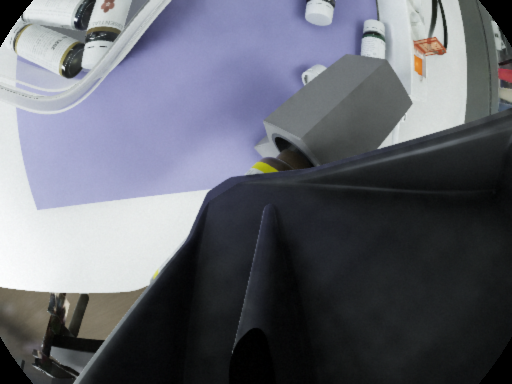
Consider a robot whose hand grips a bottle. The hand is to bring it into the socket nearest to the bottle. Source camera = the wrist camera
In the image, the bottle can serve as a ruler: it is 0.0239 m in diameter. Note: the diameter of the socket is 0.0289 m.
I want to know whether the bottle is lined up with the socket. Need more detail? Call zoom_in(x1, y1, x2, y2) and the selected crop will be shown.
zoom_in(250, 110, 380, 240)
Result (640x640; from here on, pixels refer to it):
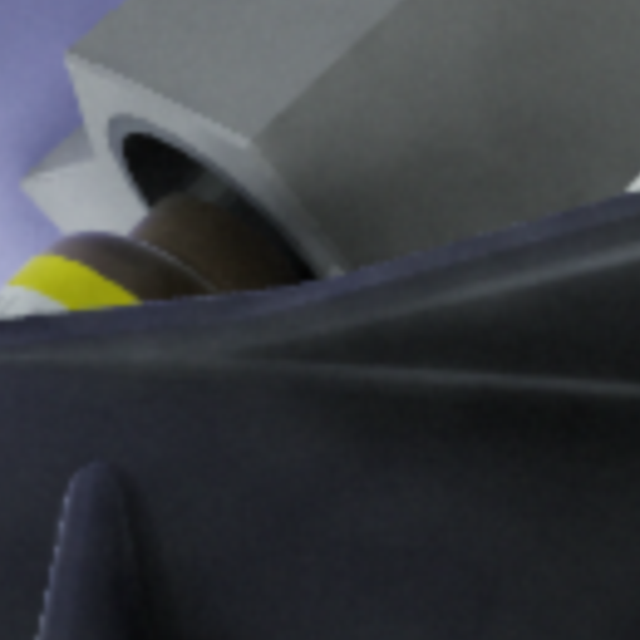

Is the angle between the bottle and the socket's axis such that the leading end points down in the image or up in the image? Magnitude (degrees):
up, 4.0°

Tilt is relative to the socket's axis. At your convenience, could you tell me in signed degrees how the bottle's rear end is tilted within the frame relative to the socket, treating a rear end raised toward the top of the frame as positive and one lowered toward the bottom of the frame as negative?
-4.0°

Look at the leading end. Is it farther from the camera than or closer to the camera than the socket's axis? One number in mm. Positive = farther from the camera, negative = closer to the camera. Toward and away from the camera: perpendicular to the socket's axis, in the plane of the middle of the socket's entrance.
-6.4

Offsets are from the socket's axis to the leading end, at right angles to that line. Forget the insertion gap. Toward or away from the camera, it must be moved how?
Away from the camera

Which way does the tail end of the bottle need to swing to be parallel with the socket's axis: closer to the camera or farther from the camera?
farther

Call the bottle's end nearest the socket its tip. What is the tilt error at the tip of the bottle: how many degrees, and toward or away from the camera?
9.8° away from the camera
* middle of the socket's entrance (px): [241, 262]
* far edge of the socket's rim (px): [216, 287]
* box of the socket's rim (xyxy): [122, 132, 367, 386]
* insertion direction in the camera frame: [0.72, -0.69, -0.01]
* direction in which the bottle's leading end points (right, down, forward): [0.67, -0.72, 0.17]
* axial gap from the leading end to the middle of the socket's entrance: 2.4 mm
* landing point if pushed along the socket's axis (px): [256, 250]
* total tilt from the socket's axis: 10.6°
